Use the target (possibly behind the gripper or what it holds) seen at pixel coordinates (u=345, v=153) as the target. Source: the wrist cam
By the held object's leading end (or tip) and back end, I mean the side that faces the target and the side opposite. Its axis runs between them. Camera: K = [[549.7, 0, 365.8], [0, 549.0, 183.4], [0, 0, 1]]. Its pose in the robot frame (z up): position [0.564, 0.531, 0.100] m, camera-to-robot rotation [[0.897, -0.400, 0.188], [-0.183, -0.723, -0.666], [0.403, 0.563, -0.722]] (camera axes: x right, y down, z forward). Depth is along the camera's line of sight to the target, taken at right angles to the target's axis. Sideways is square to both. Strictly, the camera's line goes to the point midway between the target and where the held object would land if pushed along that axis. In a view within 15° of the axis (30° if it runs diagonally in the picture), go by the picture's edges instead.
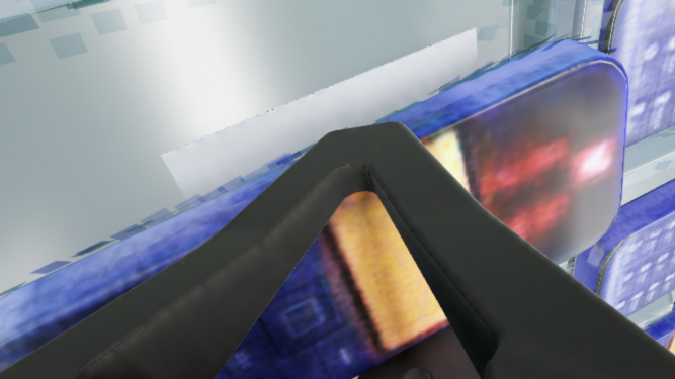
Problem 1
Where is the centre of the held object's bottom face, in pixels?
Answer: (368, 222)

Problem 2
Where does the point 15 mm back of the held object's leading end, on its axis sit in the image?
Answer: (399, 264)

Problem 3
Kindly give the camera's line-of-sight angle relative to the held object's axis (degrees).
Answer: 43 degrees

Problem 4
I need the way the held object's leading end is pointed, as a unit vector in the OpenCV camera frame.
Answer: [-0.40, -0.50, 0.77]

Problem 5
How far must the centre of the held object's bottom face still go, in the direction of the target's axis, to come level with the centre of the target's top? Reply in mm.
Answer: 17 mm

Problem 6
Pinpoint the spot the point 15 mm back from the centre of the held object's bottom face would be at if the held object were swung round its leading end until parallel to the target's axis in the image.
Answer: (399, 268)

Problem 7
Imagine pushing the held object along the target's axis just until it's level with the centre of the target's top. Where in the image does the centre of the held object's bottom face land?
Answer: (339, 178)

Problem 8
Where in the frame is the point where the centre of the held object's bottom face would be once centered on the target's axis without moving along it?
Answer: (375, 195)

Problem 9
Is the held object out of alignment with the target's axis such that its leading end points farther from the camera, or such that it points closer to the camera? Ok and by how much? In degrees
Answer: farther, 4 degrees

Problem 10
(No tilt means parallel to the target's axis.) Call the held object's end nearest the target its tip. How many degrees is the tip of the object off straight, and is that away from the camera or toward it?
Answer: 4°, away from the camera

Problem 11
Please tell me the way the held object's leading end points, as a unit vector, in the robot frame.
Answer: [-0.01, -0.08, -1.00]

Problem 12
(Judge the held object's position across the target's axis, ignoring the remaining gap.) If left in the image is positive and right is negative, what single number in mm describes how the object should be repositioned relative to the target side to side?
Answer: -5 mm

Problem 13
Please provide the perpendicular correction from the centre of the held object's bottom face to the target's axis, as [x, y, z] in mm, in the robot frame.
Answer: [3.0, 6.6, 0.0]

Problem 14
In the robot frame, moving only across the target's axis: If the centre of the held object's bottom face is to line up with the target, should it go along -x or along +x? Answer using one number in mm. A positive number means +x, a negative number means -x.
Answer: 3

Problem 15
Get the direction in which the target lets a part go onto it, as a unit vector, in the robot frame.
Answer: [0.00, 0.00, -1.00]

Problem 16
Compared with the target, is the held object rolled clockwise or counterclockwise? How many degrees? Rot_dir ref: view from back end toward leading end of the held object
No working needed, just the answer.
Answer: counterclockwise, 2 degrees

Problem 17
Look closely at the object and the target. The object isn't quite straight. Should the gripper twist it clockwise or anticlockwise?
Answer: clockwise

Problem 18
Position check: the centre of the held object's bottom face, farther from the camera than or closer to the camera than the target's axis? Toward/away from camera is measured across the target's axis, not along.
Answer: farther

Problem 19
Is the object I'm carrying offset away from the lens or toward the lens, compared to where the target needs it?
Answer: It's offset away from the lens.
